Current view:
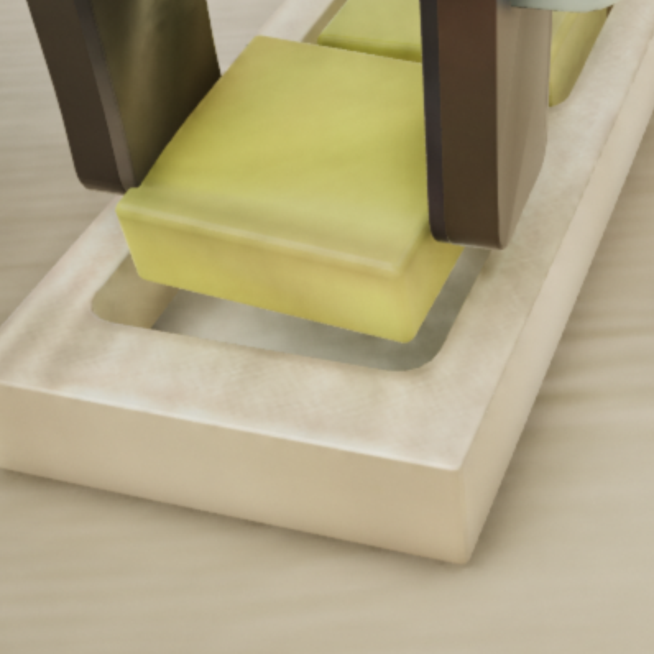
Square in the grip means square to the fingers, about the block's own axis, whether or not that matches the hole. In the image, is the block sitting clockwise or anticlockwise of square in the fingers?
clockwise
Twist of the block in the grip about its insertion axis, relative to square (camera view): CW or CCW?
CW
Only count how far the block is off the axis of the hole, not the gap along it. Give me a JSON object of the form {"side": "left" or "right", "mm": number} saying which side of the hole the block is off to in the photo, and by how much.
{"side": "right", "mm": 2}
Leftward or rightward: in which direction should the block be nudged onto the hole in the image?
Leftward
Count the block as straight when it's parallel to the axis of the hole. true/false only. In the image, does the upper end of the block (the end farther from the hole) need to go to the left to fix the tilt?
false
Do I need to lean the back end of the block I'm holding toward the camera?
No.
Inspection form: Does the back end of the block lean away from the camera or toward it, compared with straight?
The back end leans 6° toward the camera.
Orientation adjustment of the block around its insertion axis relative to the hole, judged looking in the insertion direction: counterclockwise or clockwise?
counterclockwise
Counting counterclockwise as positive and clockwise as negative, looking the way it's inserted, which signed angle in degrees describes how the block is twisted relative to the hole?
-4°
